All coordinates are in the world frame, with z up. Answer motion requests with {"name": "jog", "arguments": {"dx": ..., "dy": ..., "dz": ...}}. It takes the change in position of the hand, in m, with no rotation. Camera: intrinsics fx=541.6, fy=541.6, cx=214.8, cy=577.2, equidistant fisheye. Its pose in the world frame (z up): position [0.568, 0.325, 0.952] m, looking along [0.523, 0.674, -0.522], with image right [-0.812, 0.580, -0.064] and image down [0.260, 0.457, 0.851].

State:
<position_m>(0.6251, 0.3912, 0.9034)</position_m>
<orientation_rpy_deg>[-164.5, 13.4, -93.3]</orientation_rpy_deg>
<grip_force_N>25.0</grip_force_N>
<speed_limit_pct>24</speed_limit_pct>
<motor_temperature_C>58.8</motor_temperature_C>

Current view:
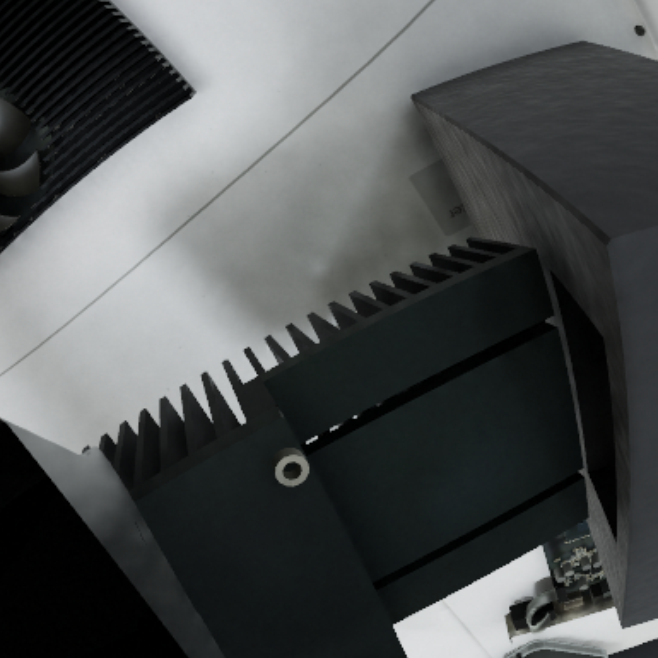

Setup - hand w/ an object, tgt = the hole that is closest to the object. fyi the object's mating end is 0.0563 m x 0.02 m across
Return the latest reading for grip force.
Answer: 25.0 N
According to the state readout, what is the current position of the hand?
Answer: (0.6251, 0.3912, 0.9034)
